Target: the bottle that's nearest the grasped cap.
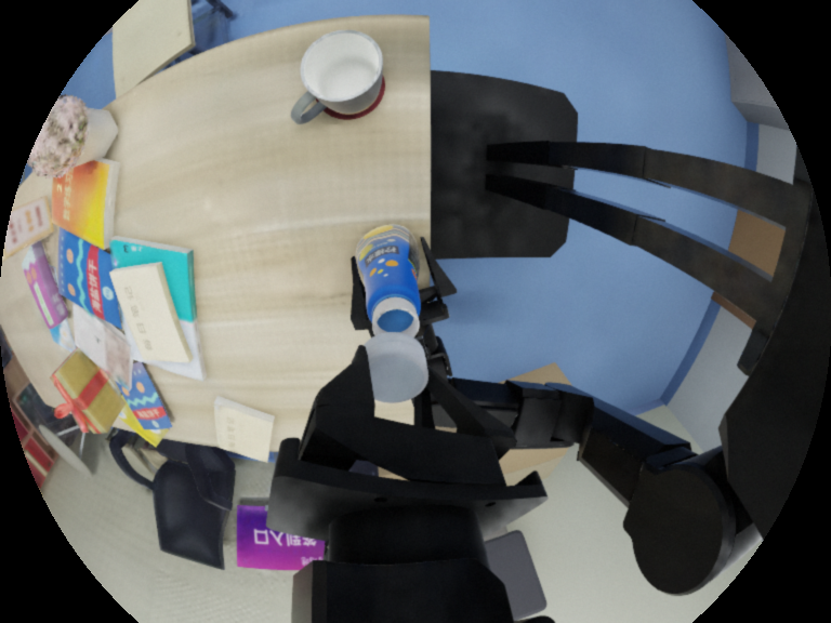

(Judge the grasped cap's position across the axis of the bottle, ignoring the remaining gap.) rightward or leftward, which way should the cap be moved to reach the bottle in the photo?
rightward
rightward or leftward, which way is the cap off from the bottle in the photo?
leftward
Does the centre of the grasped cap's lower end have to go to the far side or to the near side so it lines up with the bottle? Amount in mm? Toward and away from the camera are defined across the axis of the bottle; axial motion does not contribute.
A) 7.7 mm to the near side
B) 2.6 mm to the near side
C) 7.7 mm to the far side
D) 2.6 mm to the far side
D
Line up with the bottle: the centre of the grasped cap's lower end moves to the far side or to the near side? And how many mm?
2.6 mm to the far side
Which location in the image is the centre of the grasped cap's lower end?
[392, 358]
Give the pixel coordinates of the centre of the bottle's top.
[396, 327]
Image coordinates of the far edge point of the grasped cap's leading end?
[395, 382]
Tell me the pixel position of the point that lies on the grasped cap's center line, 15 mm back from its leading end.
[393, 374]
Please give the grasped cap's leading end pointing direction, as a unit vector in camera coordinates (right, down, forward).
[-0.11, -0.50, 0.86]
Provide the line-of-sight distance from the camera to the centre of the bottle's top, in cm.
21.3 cm
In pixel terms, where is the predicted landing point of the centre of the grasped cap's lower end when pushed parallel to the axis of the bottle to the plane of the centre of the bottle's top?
[388, 325]
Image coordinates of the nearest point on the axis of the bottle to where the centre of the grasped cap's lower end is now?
[400, 360]
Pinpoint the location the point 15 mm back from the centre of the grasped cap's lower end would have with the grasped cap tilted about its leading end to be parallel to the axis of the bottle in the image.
[393, 374]
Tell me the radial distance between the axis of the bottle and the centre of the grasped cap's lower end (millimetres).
5.7
